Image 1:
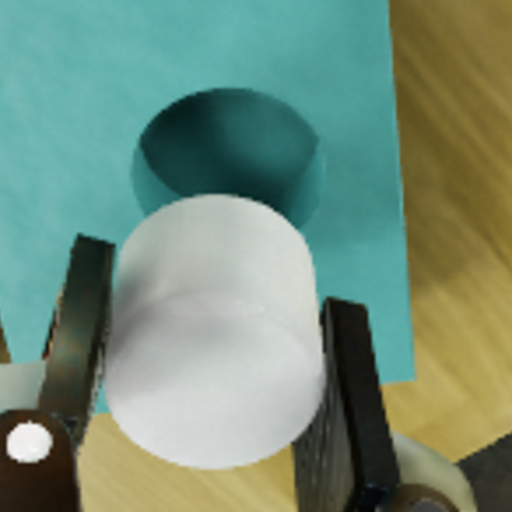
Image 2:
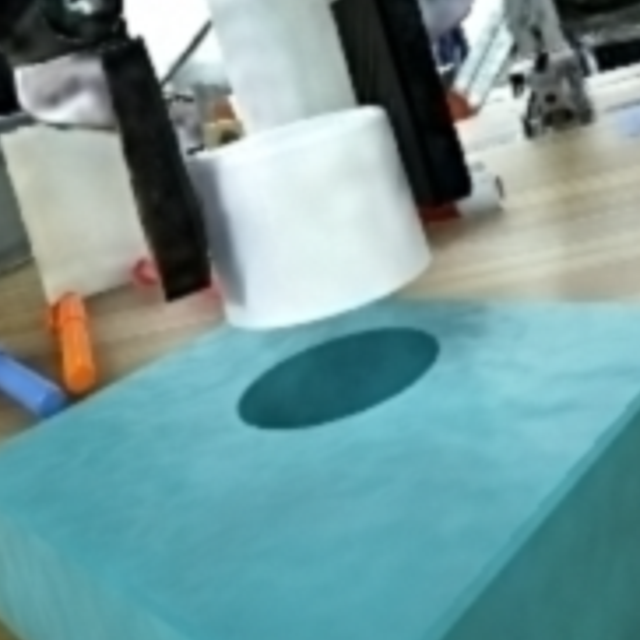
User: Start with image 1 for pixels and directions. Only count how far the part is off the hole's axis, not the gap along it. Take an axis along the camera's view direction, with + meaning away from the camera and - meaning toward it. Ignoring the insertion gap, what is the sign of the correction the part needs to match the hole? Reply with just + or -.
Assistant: -
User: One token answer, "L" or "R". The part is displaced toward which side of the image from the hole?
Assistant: L
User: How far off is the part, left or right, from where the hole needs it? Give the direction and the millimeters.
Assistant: 2.2 mm left
